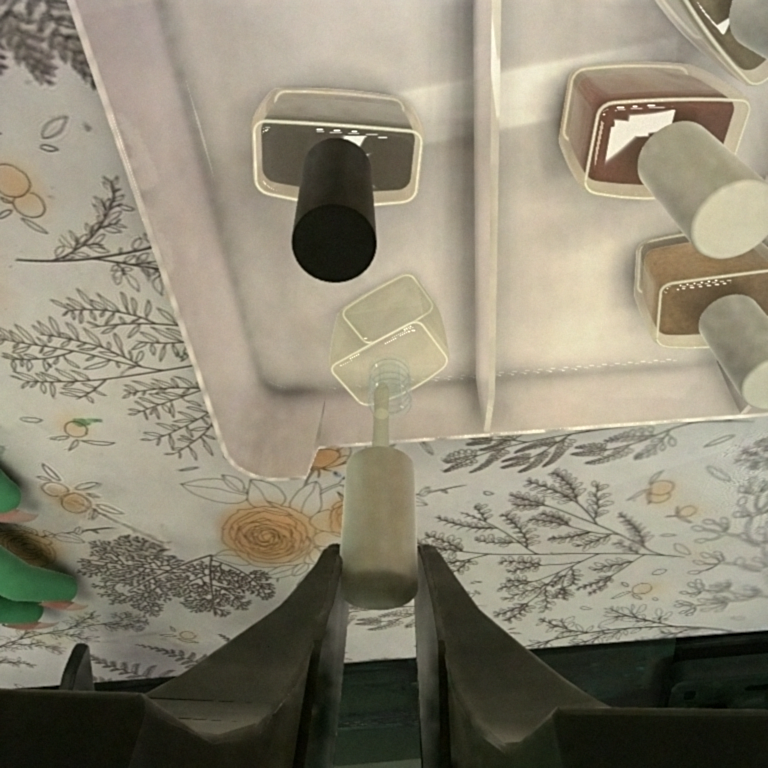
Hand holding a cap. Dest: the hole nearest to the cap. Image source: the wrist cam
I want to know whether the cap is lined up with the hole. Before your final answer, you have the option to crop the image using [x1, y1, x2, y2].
[290, 300, 470, 480]
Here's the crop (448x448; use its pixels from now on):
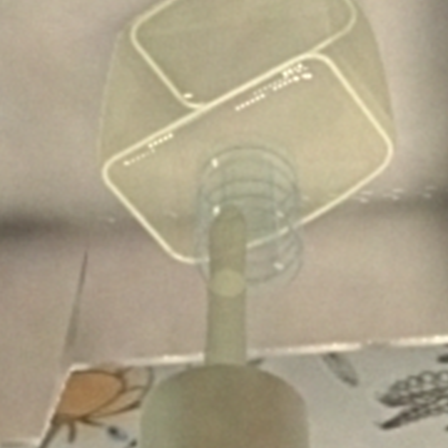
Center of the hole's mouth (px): (249, 262)
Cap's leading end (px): (228, 212)
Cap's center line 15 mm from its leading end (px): (226, 320)
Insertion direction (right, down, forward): [-0.01, -0.63, 0.78]
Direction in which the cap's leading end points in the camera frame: [0.01, -0.69, 0.73]
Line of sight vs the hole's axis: 41°

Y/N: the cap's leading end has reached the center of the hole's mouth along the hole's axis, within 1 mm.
Yes
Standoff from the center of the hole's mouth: 0.5 mm
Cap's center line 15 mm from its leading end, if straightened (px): (229, 312)
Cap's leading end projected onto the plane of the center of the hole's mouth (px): (228, 209)

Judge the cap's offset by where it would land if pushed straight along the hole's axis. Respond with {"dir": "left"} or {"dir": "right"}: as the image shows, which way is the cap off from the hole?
{"dir": "left"}

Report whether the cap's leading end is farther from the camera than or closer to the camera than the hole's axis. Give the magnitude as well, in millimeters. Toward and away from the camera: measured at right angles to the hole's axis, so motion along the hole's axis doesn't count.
7.3 mm closer

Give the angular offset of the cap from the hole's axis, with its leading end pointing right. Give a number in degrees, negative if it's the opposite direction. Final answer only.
1

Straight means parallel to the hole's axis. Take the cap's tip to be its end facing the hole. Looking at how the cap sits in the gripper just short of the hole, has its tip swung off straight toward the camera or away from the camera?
Its tip has swung 4° toward the camera.

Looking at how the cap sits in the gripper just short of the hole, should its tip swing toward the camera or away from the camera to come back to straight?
Its tip should swing 4° away from the camera.
